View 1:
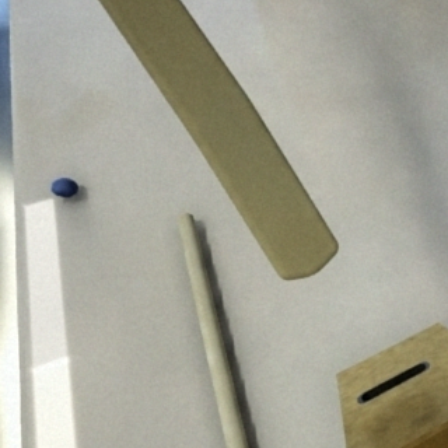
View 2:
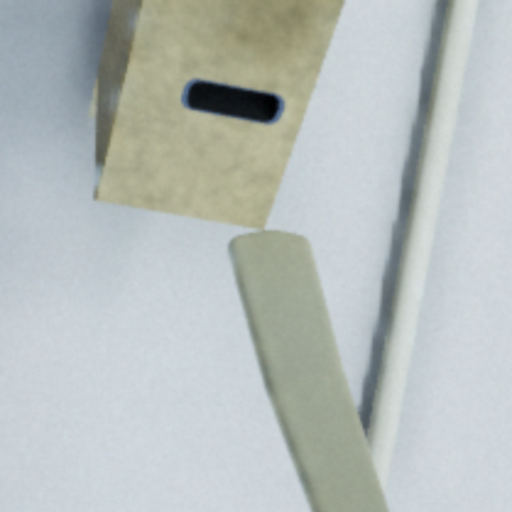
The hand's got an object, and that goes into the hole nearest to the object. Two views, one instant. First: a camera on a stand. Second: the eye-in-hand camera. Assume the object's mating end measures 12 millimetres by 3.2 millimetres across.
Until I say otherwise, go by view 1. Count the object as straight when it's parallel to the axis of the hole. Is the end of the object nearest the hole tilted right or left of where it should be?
right

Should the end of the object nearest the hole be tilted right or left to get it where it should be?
left

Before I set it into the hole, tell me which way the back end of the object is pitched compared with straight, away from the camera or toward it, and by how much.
Toward the camera by 9.2°

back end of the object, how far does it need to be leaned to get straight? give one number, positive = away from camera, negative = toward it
+9.2°

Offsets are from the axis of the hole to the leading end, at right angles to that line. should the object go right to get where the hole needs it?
yes
